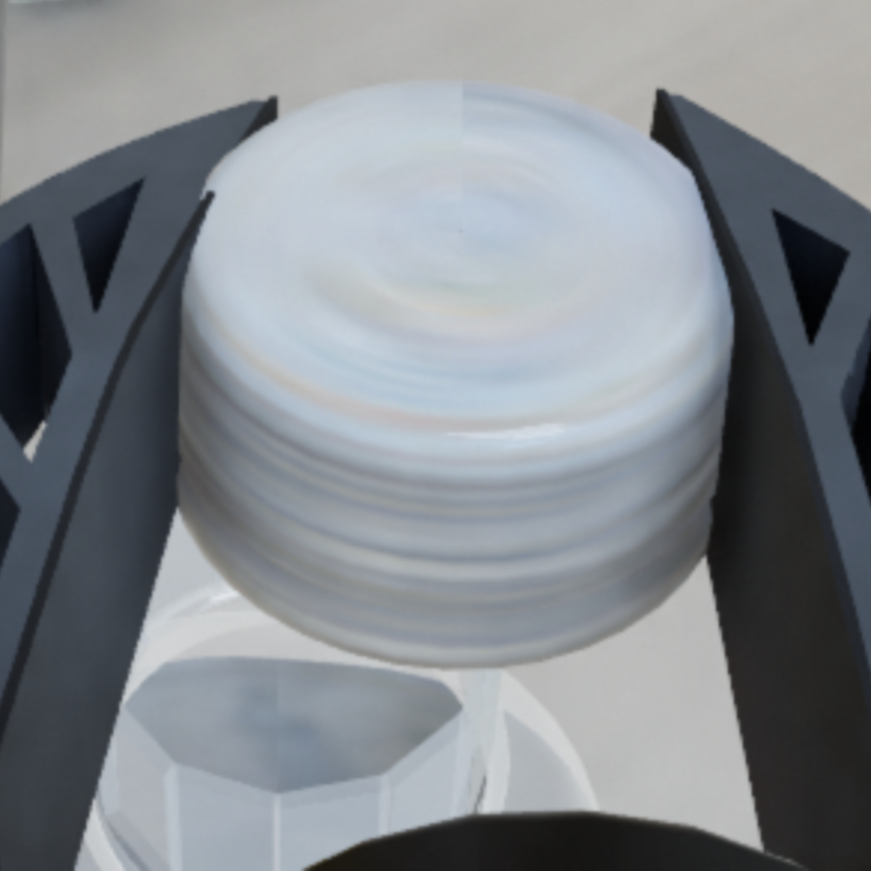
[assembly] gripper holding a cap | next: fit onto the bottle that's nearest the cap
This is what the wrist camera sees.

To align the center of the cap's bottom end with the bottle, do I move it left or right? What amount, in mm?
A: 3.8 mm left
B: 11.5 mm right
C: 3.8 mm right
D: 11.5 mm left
D

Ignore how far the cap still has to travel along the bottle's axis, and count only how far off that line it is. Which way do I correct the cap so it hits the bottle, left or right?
left

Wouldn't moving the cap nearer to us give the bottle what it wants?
No

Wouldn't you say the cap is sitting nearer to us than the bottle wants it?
Yes

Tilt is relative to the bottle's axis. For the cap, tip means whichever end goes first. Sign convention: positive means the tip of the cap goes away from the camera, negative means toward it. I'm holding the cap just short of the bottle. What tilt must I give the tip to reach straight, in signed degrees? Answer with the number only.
4

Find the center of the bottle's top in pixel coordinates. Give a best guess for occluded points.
x=293, y=617

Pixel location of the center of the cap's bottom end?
x=447, y=449

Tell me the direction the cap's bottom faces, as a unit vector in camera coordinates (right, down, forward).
[-0.04, 0.83, 0.55]

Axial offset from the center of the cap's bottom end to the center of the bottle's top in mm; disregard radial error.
27.0 mm

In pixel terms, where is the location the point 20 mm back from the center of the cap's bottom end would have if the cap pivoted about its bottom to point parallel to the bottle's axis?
x=461, y=253

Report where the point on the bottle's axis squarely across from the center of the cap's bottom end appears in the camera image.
x=294, y=397

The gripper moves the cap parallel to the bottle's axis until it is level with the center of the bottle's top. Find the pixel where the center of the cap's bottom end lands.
x=430, y=668
